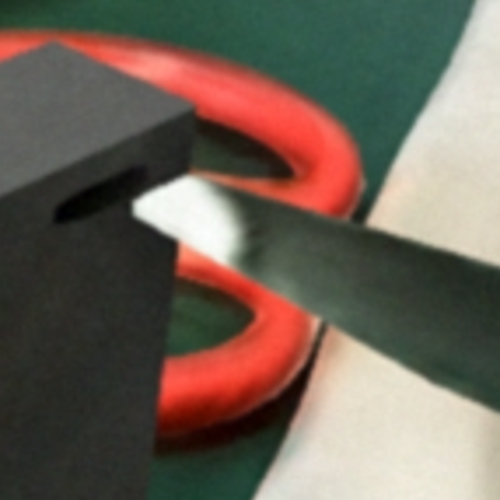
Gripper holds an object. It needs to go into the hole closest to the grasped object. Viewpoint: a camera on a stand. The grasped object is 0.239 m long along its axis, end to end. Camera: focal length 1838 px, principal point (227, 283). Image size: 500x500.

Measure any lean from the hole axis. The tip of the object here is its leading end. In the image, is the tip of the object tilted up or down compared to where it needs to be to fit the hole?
down
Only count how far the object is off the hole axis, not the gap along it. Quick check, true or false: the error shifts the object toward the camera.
False
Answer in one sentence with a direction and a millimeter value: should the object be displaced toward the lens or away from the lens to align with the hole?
It should be displaced 4.4 mm toward the lens.
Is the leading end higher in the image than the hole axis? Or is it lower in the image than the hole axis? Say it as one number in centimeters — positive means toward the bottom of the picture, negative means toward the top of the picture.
-0.25
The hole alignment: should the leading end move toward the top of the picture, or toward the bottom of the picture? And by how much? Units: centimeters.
0.25 cm down
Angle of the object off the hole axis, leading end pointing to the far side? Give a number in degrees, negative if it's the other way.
2
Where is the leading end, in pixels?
(162, 193)
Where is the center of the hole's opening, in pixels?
(101, 196)
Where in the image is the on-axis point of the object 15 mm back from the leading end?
(304, 253)
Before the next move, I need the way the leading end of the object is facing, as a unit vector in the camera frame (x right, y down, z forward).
[-0.79, -0.35, 0.50]
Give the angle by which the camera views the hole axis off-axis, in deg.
58
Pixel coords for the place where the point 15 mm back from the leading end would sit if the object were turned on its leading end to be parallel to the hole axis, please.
(303, 261)
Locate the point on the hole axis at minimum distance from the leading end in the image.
(126, 208)
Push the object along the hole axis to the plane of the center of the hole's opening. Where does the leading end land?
(138, 181)
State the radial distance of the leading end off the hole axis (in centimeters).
0.50
